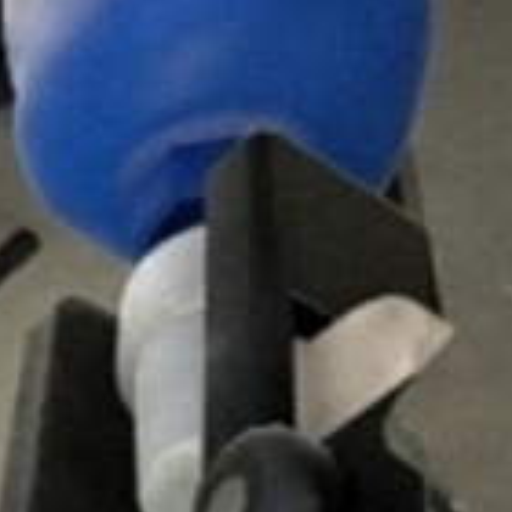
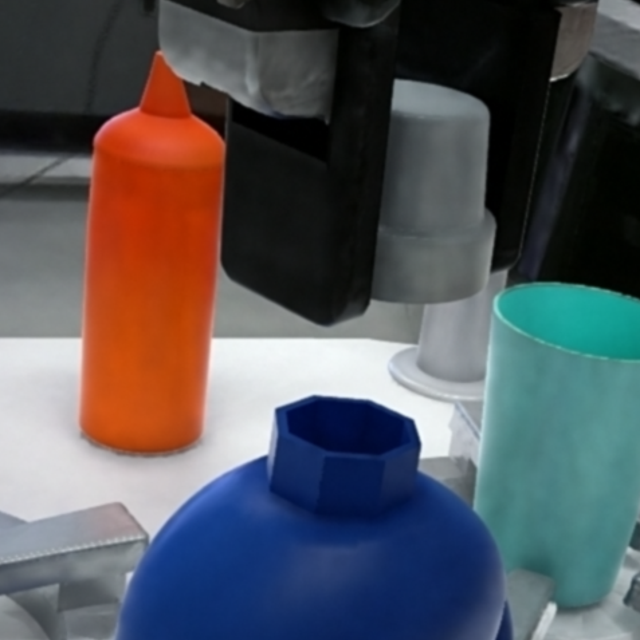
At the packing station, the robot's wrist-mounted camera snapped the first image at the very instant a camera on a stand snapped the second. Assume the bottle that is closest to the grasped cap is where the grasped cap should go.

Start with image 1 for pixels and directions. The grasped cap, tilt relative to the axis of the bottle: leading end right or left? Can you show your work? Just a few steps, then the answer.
Leading end at [251, 314]
10 mm back along its center line: [251, 389]
If it were straight, that would be at [255, 389]
The difference has a component of 3.5 px left
At about 10.9 px/mm, that's 3.5 / 10.9 = 0.3 mm
Its tail end leans asin(0.3 / 10) = 2° that way, so its leading end points right
So: Right
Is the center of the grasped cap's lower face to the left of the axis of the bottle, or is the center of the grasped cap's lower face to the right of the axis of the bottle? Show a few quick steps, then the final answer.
Leading end at [251, 314], bottle at [222, 252]
Gap along the axis ≈ 19.1 mm
Pushed straight on, it lands at [245, 189]
Its miss has a component of 25.6 px right
Scale that way ≈ 9.27 px/mm
Offset = 25.6 / 9.27 = 2.8 mm
So: Right
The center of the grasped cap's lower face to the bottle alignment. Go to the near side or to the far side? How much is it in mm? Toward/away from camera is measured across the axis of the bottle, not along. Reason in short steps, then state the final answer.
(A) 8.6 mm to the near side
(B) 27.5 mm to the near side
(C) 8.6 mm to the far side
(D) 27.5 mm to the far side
Image 1: leading end at [251, 314], bottle at [222, 252]
Image 2: leading end at [393, 271], bottle at [348, 426]
Let g be the gap along the axis, d the offset away from image 1's camera, and s the offset to the right in image 1
s ≈ 2.8 mm
In image 1 it looks 6.1 mm out along the axis: 0.66 g + 0.75 d - 0.01 s = 6.1
In image 2 it looks 21.0 mm out along the axis: 0.91 g - 0.42 d = 21.0
Solving: g = 19.1 mm, d = -8.6 mm
So: C
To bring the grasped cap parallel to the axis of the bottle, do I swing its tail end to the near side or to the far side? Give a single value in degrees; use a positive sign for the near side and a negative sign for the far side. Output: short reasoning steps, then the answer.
If it were straight, the grasped cap would be seen about 44° from end-on
It's seen about 44° from end-on
Its tail end leans 44 - 44 = 0°
So: 0
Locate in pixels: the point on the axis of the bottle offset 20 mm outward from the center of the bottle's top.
[226, 383]
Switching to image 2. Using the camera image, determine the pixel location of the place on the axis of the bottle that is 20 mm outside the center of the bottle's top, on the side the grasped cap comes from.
[370, 283]
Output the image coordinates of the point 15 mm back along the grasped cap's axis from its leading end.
[407, 161]
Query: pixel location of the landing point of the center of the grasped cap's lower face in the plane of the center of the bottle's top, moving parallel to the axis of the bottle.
[372, 402]
